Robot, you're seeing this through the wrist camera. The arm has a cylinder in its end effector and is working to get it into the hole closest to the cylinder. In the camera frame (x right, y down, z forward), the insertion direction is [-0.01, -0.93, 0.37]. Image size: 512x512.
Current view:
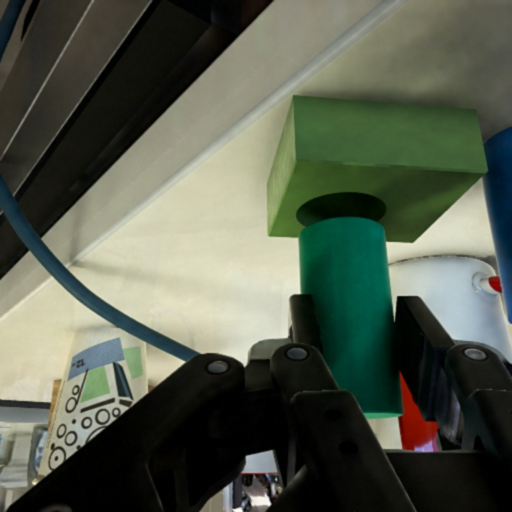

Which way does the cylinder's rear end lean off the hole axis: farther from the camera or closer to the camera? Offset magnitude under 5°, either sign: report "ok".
ok
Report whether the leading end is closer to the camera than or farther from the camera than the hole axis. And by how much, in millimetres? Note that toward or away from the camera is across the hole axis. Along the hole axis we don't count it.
Farther, 5.1 mm
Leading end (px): (340, 234)
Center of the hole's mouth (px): (340, 213)
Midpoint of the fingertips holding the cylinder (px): (348, 324)
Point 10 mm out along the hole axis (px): (342, 240)
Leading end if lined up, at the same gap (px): (341, 228)
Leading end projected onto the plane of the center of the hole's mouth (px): (339, 220)
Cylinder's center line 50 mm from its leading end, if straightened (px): (351, 380)
